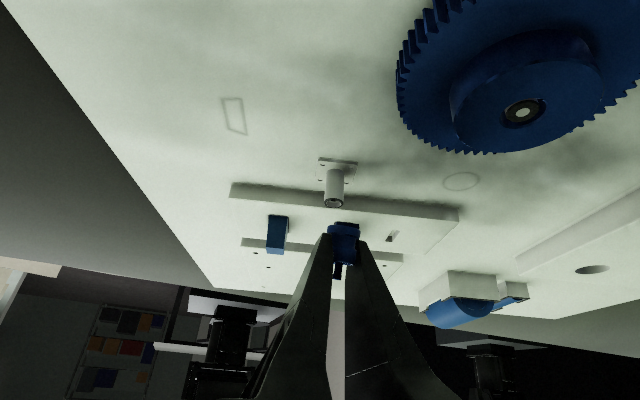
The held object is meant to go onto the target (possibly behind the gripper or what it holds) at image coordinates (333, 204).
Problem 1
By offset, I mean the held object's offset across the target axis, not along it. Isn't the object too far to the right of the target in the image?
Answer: Yes
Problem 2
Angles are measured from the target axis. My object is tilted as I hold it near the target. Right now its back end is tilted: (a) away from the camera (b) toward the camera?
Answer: a
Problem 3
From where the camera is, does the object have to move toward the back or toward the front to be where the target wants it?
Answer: front
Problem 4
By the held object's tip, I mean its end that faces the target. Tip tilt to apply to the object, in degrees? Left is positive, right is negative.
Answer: +6°
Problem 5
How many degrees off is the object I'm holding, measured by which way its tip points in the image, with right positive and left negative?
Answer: 6°
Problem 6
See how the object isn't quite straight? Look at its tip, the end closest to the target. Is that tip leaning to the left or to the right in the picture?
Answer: Right
